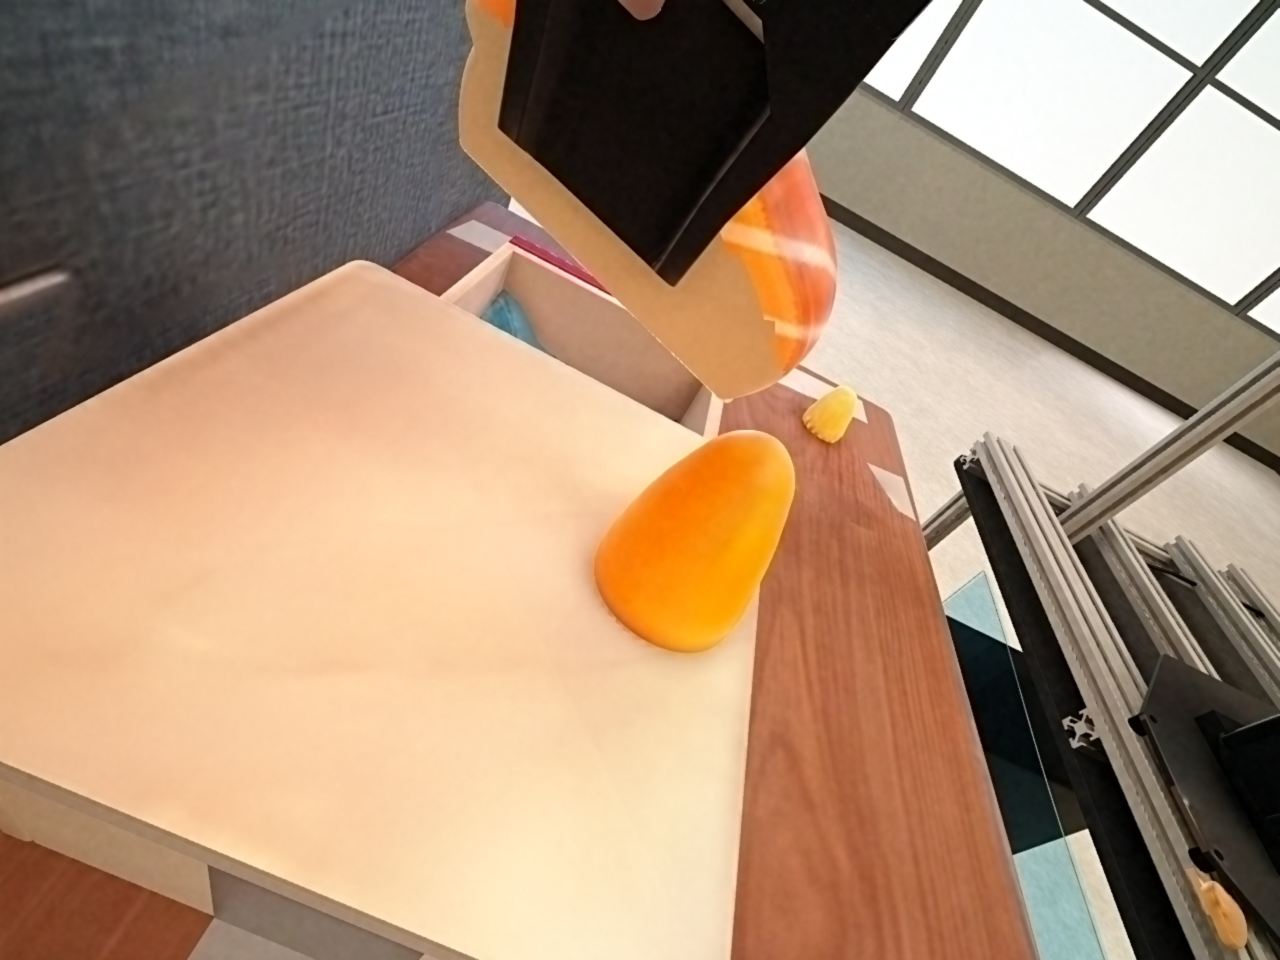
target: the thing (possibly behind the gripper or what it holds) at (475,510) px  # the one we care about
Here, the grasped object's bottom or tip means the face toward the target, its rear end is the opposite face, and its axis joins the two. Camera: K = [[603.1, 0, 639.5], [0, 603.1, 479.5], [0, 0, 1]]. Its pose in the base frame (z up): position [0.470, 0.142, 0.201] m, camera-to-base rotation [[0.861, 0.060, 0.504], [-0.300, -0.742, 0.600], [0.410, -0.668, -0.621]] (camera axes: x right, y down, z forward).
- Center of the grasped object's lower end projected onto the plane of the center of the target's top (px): (505, 532)
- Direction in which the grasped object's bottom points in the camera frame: [-0.63, 0.42, 0.66]
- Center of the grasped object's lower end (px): (630, 249)

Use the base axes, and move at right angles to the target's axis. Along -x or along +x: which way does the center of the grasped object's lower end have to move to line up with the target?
-x
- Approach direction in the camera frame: [-0.41, 0.67, 0.62]

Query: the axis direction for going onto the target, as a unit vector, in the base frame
[0.00, 0.00, -1.00]

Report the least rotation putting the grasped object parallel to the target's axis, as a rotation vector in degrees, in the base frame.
[-16, -11, 0]
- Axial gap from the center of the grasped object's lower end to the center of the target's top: 69.0 mm

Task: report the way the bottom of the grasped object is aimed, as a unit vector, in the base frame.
[-0.18, 0.27, -0.94]

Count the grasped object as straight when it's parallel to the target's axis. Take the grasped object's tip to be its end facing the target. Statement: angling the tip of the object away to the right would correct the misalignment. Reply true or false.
true

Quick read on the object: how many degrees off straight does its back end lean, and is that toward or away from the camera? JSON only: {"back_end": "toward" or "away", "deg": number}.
{"back_end": "toward", "deg": 10}

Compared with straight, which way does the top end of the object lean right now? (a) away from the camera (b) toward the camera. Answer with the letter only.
b

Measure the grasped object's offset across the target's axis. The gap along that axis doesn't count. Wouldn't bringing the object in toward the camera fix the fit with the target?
No

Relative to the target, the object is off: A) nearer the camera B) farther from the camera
A
